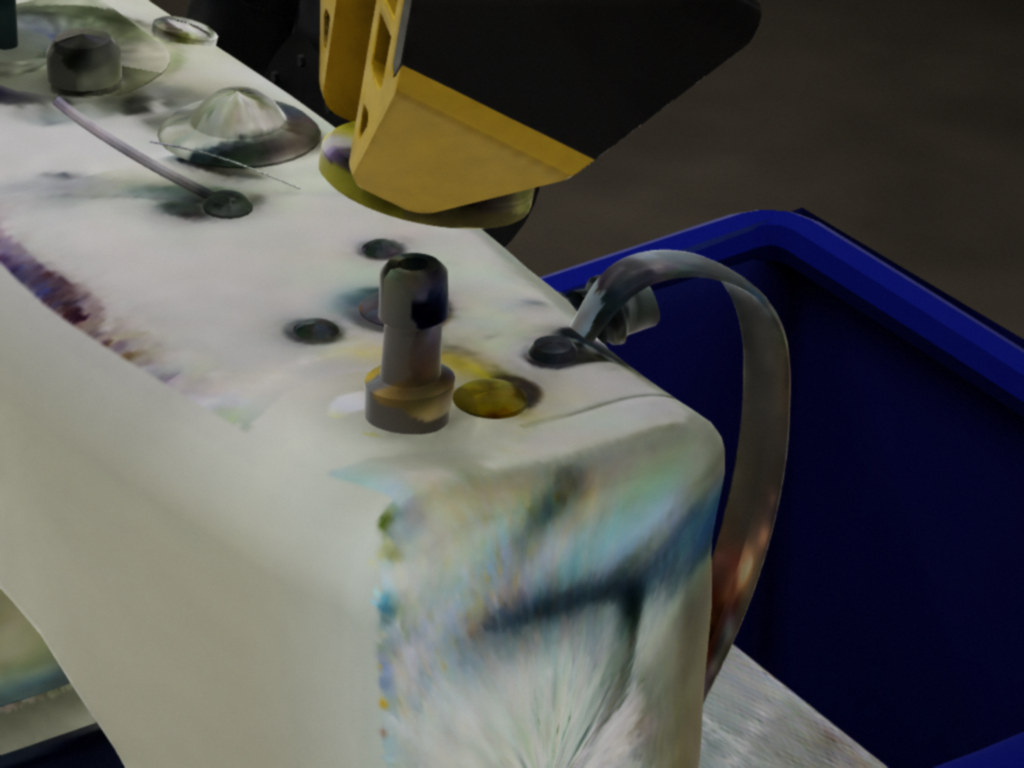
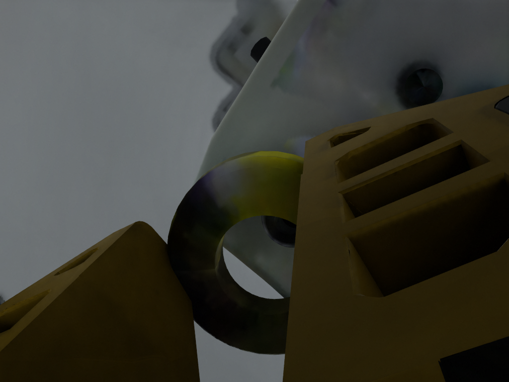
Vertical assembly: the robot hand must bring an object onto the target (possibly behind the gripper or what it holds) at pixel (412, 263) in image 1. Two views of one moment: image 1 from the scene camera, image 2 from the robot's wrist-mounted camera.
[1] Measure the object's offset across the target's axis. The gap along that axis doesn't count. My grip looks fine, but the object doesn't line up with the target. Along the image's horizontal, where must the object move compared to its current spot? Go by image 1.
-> To the left of it.
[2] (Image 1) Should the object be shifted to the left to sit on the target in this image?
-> Yes
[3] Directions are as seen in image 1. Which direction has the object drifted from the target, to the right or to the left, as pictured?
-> It has drifted to the right.
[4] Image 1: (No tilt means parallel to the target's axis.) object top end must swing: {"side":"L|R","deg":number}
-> {"side":"L","deg":10}
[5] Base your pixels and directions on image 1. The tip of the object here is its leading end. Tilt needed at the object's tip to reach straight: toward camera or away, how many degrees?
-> Away, 2°
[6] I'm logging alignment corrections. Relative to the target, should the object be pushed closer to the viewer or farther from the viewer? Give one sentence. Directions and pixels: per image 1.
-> It should be pushed farther from the viewer.
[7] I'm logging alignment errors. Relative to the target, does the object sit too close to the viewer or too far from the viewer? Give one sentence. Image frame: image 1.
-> It sits too close to the viewer.
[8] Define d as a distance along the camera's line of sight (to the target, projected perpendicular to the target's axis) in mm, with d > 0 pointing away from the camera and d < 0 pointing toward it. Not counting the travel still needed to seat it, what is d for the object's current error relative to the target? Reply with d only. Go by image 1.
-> -1.3
